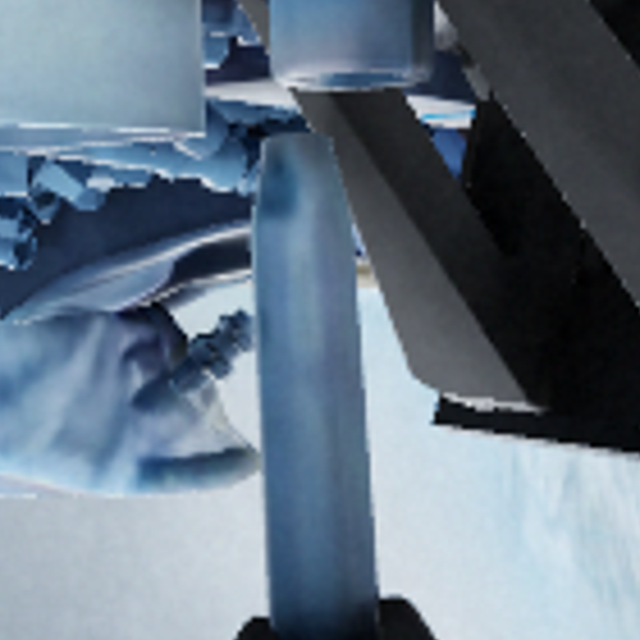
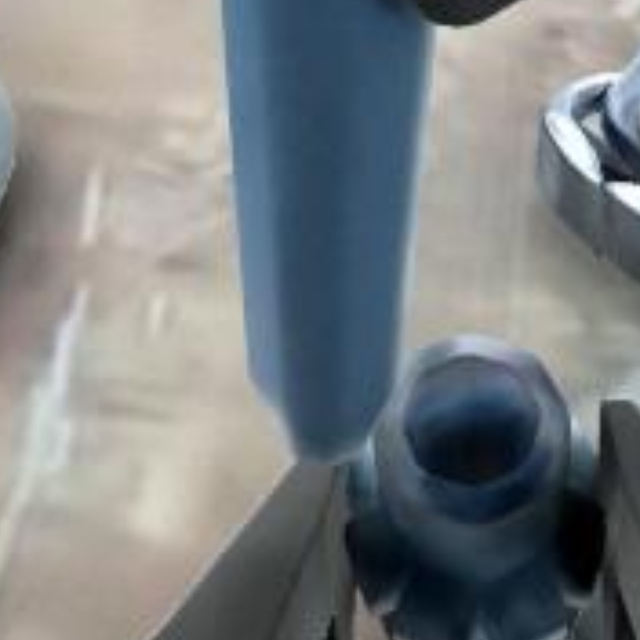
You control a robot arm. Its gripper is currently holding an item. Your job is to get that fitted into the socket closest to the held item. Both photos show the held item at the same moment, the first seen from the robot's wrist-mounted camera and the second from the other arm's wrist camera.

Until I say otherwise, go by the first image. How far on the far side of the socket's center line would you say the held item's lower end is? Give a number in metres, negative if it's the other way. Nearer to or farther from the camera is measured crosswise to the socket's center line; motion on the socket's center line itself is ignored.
0.0090
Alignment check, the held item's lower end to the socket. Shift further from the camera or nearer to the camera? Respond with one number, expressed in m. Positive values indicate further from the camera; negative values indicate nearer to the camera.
-0.0090
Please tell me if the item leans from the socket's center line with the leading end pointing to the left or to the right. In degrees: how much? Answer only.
left, 2°
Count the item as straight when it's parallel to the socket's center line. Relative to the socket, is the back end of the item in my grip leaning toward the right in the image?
Yes
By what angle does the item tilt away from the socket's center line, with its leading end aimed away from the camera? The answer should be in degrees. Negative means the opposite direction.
6
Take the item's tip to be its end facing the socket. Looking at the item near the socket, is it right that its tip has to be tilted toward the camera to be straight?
Yes
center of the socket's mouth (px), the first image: (353, 79)
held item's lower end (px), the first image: (296, 139)
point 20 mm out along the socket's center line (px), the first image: (360, 295)
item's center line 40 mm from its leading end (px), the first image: (320, 550)
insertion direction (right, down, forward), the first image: [-0.03, -1.00, 0.04]
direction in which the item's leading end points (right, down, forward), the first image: [-0.06, -0.99, 0.16]
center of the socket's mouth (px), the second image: (471, 418)
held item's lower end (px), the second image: (325, 422)
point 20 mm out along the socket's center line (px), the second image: (465, 277)
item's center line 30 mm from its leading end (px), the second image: (328, 150)
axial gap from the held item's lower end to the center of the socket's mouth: 0.0047 m
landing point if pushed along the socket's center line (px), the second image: (331, 451)
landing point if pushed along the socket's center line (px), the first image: (294, 92)
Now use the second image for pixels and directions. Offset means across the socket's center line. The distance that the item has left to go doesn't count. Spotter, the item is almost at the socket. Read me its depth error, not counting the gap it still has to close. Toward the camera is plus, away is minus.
+0.8 mm
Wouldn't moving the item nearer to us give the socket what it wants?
No
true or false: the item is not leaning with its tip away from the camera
true
